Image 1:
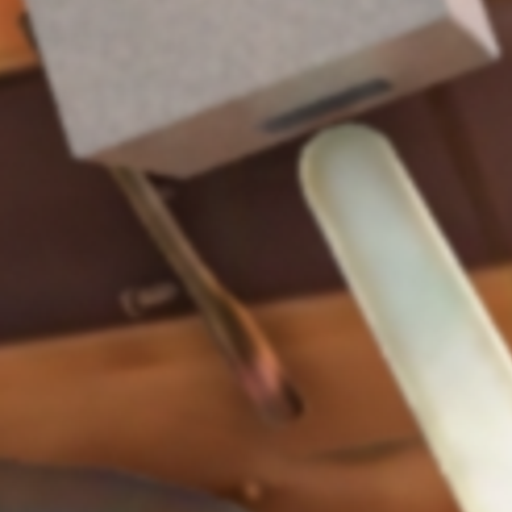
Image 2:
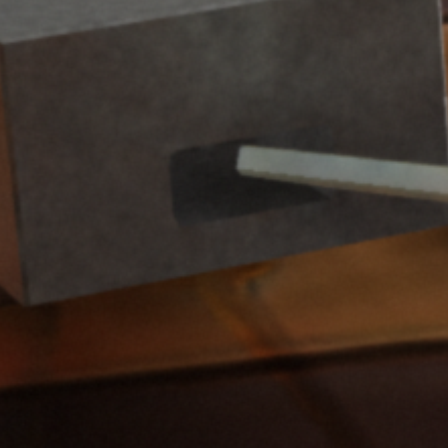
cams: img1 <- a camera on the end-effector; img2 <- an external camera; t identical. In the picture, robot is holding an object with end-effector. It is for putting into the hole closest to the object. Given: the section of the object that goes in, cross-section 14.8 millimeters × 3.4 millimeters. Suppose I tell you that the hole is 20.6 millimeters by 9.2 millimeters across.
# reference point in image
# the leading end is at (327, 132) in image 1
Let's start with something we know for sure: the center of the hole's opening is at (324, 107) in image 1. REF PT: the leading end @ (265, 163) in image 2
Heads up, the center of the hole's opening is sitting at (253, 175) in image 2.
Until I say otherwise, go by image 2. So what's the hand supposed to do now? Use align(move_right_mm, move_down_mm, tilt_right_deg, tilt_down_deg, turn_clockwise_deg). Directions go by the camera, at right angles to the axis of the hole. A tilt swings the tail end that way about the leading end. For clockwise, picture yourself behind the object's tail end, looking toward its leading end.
align(0.2, 2.4, -11, 8, -19)
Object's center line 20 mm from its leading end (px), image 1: (391, 249)
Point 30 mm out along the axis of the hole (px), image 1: (387, 301)
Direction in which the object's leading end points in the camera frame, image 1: [-0.48, -0.85, 0.20]
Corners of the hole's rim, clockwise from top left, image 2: (167, 152), (332, 122), (338, 197), (174, 228)
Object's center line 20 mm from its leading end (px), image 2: (362, 175)
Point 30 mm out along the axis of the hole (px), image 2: (352, 237)
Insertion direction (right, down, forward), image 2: [-0.36, -0.21, 0.91]
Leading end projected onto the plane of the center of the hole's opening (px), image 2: (252, 155)
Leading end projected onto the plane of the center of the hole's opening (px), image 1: (318, 104)
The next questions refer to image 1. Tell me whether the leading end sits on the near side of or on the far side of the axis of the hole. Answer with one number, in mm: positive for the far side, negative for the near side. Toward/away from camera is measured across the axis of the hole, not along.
-2
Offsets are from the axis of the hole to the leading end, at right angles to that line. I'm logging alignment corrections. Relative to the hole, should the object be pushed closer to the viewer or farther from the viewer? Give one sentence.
It should be pushed farther from the viewer.
